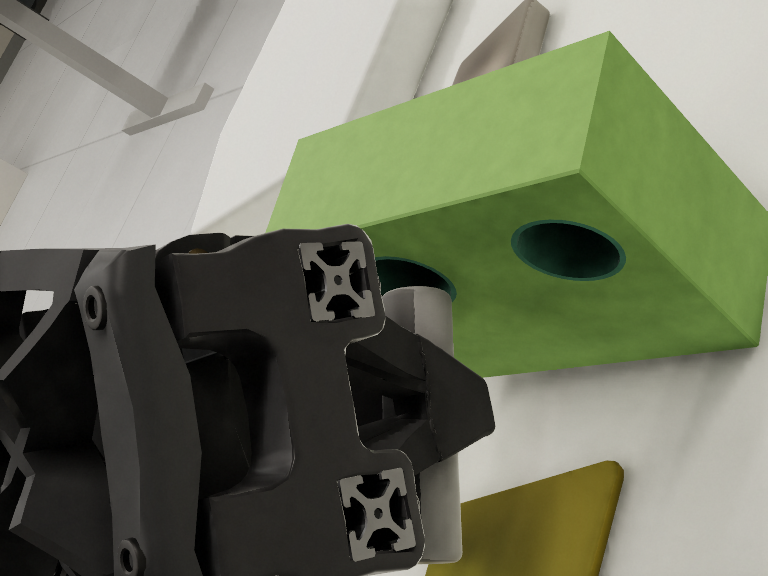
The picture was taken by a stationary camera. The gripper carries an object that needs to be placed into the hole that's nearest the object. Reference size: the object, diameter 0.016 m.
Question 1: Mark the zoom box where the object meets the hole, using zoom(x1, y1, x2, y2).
zoom(220, 170, 620, 570)
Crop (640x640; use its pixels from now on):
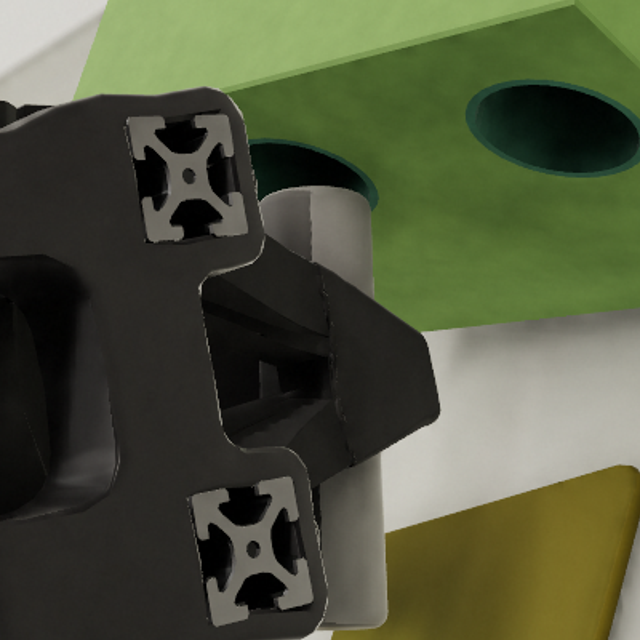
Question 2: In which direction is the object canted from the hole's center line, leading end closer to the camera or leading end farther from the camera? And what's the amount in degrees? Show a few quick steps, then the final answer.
If it were straight, the object would be seen about 64° from end-on
It's seen about 74° from end-on
Its tail end leans 74 - 64 = 10° farther from the camera, so its leading end points closer to the camera
Final answer: Closer, 10°
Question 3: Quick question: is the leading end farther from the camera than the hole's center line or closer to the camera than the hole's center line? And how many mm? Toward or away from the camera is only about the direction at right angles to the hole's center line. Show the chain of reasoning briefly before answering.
Leading end at (312, 198), hole at (298, 181)
Gap along the axis ≈ 5.6 mm
Pushed straight in, it lands at (322, 163)
Its miss has a component of 23.6 px closer to the camera
Scale that way ≈ 3.16 px/mm
Offset = 23.6 / 3.16 = 7.5 mm
Final answer: Closer, 7.5 mm
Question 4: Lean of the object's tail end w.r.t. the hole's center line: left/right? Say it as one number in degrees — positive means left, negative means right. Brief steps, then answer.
Leading end at (312, 198)
50 mm back along its center line: (324, 560)
If it were straight, that would be at (218, 535)
The difference has a component of 111.0 px right
At about 7.68 px/mm, that's 111.0 / 7.68 = 14.5 mm
Its tail end leans asin(14.5 / 50) = 17° that way, so its leading end points left
Final answer: -17
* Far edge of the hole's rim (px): (290, 212)
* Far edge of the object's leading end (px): (305, 213)
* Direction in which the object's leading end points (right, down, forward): [-0.02, -0.96, 0.28]
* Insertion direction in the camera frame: [0.25, -0.86, 0.44]
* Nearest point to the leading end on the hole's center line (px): (288, 215)
